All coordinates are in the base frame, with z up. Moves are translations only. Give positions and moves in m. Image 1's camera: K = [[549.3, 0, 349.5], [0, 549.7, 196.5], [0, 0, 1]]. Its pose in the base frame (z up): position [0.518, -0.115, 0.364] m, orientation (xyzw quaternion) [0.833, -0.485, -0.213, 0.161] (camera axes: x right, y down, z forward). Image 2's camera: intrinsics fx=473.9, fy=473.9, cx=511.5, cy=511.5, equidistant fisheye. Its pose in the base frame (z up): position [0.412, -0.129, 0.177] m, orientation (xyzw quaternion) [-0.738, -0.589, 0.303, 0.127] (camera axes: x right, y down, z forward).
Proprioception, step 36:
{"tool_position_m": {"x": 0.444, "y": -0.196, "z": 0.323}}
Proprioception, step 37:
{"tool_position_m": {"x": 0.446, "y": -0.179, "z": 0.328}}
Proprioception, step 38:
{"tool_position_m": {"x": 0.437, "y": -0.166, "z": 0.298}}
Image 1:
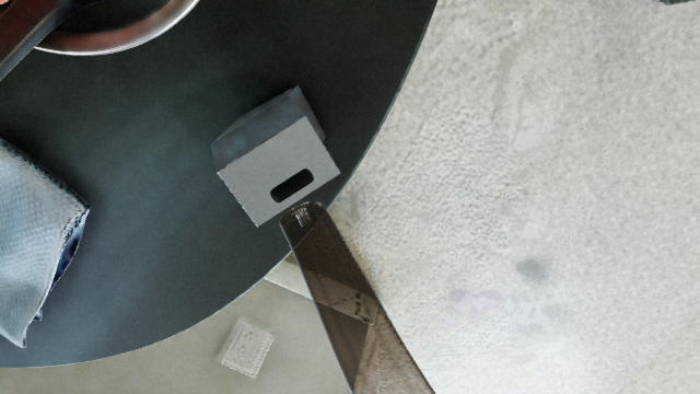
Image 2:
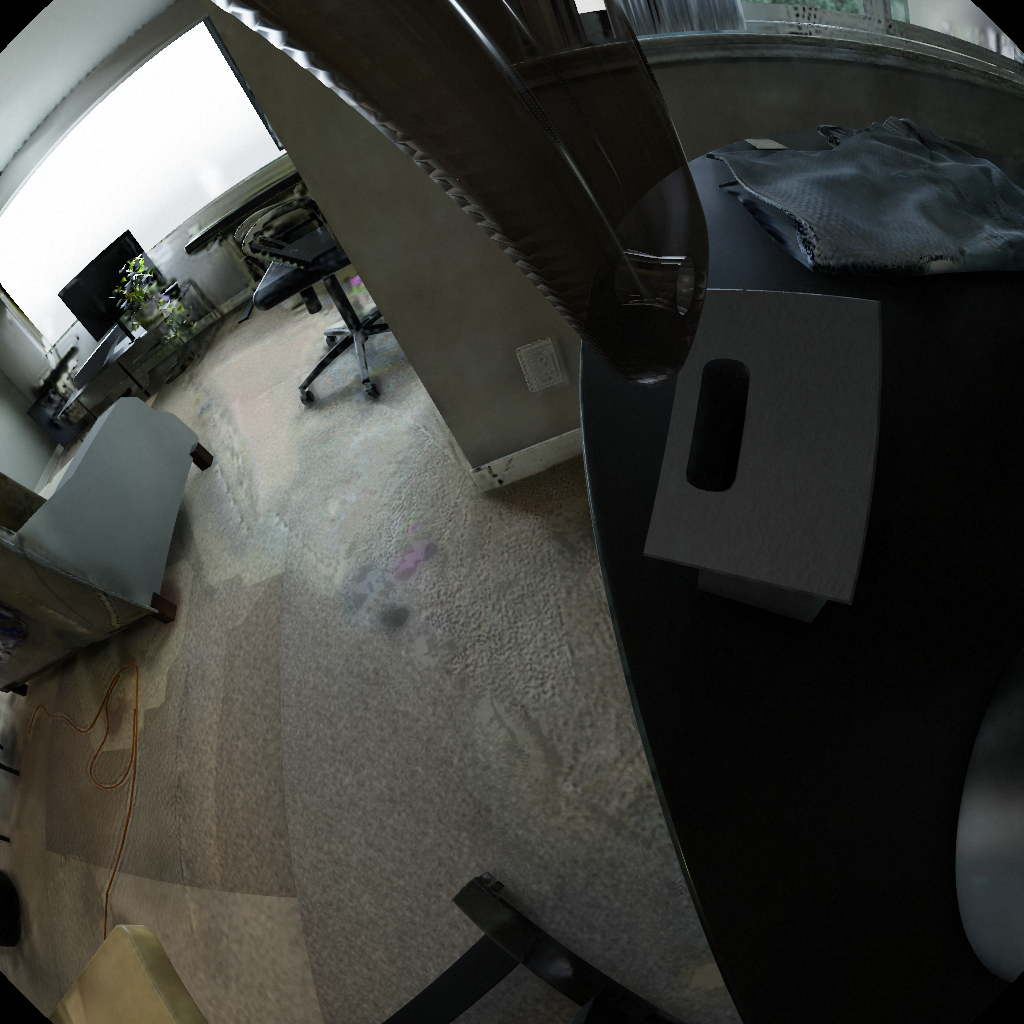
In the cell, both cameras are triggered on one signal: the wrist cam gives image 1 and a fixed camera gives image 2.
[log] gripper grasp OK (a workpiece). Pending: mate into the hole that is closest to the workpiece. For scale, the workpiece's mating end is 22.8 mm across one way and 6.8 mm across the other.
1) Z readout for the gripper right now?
0.298

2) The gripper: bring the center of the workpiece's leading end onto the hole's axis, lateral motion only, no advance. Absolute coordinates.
{"x": 0.439, "y": -0.168, "z": 0.297}

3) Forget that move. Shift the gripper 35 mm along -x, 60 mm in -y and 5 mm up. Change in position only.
{"x": -0.035, "y": -0.060, "z": 0.005}

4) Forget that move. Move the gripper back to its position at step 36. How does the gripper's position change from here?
{"x": 0.007, "y": -0.030, "z": 0.025}
